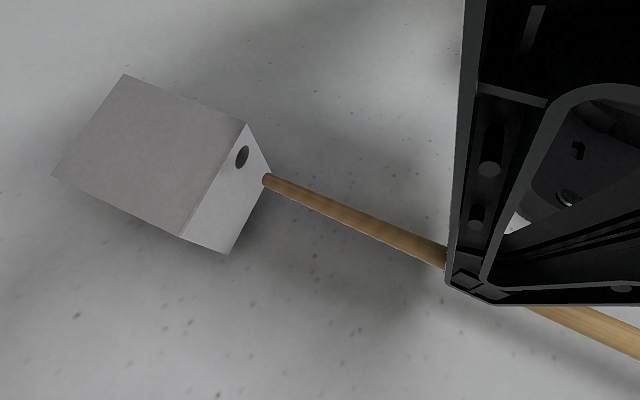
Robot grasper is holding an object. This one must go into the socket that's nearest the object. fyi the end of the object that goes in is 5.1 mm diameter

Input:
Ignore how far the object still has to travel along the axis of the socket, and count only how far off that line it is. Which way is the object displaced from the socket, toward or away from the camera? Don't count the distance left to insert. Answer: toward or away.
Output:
away
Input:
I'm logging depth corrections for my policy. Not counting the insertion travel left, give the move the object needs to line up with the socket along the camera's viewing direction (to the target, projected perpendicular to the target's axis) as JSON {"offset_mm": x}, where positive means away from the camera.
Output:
{"offset_mm": -4.6}
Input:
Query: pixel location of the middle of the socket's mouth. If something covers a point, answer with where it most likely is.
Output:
(242, 157)
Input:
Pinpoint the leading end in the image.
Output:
(263, 178)
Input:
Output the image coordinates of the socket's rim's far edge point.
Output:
(246, 159)
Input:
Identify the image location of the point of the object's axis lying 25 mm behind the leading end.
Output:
(343, 213)
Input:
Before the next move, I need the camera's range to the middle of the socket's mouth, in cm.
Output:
9.1 cm
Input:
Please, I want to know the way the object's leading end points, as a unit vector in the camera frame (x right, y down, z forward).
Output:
[-0.90, -0.40, 0.16]
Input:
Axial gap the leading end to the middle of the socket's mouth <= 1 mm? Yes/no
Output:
No
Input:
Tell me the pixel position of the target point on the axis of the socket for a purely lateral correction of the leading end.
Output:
(262, 165)
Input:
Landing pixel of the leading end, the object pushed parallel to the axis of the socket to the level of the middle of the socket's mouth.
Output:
(244, 169)
